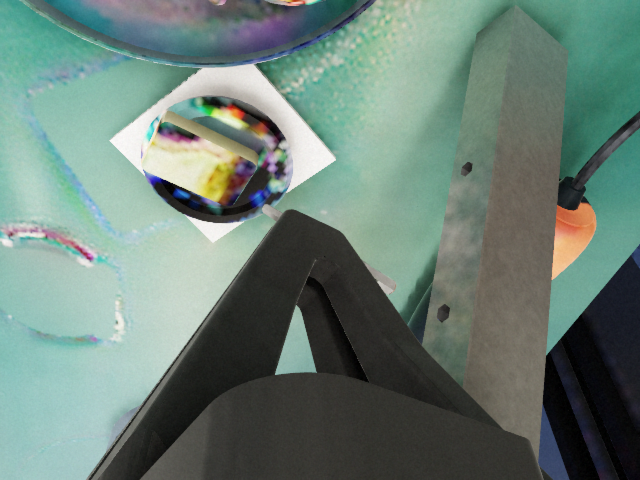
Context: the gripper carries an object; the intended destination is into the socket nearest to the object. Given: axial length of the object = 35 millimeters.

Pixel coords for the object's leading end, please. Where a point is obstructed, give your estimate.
(393, 288)

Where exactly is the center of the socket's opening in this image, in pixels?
(443, 313)

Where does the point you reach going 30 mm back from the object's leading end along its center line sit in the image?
(283, 219)

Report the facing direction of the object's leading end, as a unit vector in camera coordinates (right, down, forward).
[0.81, 0.51, 0.28]

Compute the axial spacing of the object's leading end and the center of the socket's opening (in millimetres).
17.3 mm

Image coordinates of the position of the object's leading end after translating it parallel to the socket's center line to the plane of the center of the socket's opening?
(448, 316)

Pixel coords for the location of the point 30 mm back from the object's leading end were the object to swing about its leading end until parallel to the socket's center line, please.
(282, 231)

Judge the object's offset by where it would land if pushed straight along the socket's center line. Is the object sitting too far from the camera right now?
No

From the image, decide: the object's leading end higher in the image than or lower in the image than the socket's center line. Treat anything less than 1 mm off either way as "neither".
neither

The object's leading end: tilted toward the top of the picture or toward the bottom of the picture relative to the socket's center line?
Down

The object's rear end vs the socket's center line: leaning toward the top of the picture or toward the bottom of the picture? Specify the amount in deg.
Up, 4 degrees

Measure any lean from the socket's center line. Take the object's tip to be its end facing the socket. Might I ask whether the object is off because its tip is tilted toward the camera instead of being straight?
Yes

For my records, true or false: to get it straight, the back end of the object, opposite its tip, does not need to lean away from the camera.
True
